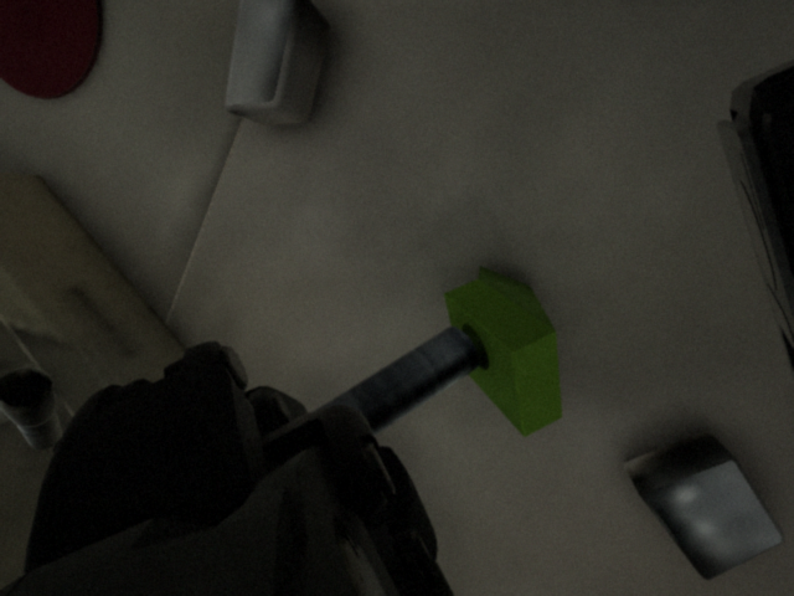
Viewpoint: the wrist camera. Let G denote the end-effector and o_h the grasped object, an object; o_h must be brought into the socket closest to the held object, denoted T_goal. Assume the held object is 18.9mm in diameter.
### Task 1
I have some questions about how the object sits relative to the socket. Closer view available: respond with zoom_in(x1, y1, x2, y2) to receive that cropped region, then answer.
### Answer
zoom_in(320, 260, 550, 490)
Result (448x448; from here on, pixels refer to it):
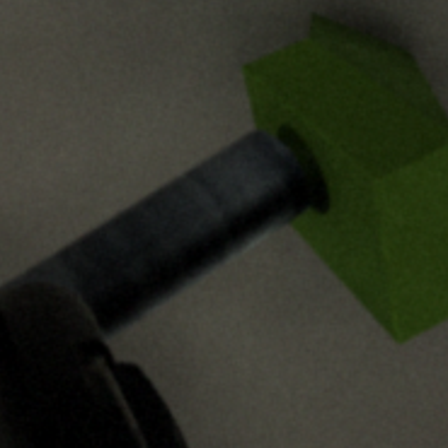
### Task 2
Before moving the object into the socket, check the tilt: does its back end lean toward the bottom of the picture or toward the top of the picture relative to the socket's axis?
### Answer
Down
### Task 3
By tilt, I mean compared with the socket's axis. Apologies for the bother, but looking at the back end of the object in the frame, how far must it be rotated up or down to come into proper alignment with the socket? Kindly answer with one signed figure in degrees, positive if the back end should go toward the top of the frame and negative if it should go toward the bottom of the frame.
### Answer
+7°
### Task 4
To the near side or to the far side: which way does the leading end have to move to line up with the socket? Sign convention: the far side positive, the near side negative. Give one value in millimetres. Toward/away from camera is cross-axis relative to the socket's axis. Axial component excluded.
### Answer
2.2
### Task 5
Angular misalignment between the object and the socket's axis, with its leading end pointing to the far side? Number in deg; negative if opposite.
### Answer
7
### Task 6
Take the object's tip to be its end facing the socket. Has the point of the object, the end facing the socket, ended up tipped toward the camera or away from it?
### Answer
Away from it
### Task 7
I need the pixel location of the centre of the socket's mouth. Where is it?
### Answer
(302, 169)
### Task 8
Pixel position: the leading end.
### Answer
(285, 165)
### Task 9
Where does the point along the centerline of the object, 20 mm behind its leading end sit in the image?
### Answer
(204, 217)
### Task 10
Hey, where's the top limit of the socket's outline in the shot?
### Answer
(280, 124)
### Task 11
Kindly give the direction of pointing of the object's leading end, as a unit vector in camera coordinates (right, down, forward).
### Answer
[0.83, -0.46, 0.32]
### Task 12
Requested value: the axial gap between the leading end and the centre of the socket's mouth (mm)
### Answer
3.5
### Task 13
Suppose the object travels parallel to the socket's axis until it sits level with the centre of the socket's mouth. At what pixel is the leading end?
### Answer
(301, 158)
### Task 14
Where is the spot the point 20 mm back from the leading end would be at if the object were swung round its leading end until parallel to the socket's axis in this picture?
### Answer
(195, 207)
